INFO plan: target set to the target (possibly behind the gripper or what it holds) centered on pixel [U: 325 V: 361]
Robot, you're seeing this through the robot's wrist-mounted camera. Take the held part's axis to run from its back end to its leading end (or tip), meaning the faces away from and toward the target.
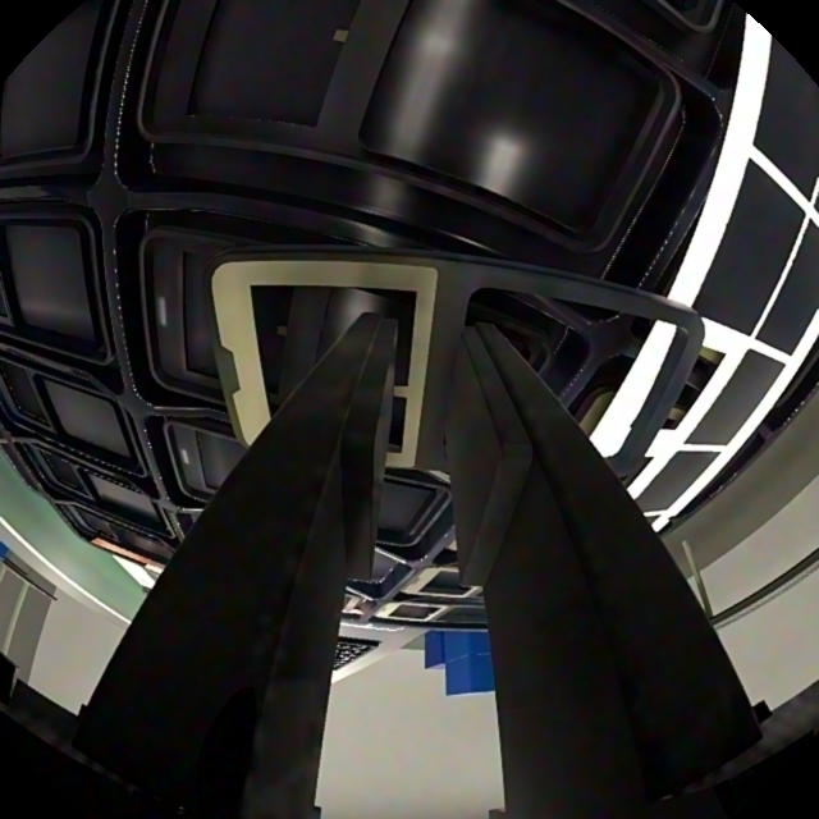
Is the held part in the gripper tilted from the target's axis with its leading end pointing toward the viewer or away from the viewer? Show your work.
If it were straight, the held part would be seen about 38° from end-on
It's seen about 32° from end-on
Its back end leans 38 - 32 = 6° toward the viewer, so its leading end points away from the viewer
So: away
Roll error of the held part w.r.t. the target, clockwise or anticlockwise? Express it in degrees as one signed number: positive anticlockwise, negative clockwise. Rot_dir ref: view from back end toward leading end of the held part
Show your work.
Across its leading end, its midline runs from [226, 356] to [663, 397]
Matched to the target, that would run from [222, 301] to [637, 436]
So it's rolled about 15° anticlockwise
So: 15
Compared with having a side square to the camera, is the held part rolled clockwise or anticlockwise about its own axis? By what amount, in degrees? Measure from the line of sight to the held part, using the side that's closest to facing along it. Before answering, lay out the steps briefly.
Across its leading end, its midline runs from [226, 356] to [663, 397]
Square to the camera, that would run from [248, 415] to [682, 338]
So it's rolled about 18° clockwise
So: clockwise, 18 degrees
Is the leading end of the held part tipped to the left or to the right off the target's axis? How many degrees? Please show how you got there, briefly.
Leading end at [464, 373]
10 mm back along its center line: [470, 402]
If it were straight, that would be at [470, 406]
The difference has a component of 1.7 px to the left
At about 5.26 px/mm, that's 1.7 / 5.26 = 0.3 mm
Its back end leans asin(0.3 / 10) = 2° that way, so its leading end points to the right
So: right, 2 degrees
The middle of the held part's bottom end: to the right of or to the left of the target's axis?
right
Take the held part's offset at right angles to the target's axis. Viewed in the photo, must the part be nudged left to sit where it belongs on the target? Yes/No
Yes
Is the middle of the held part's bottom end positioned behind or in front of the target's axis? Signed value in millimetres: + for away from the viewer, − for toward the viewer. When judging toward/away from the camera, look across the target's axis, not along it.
-8.1
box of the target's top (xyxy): [136, 225, 565, 468]
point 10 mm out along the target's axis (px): [317, 387]
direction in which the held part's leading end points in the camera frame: [0.03, -0.61, 0.79]
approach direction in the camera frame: [0.01, -0.68, 0.74]
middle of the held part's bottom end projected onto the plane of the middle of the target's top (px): [459, 345]
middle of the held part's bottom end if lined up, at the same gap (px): [316, 390]
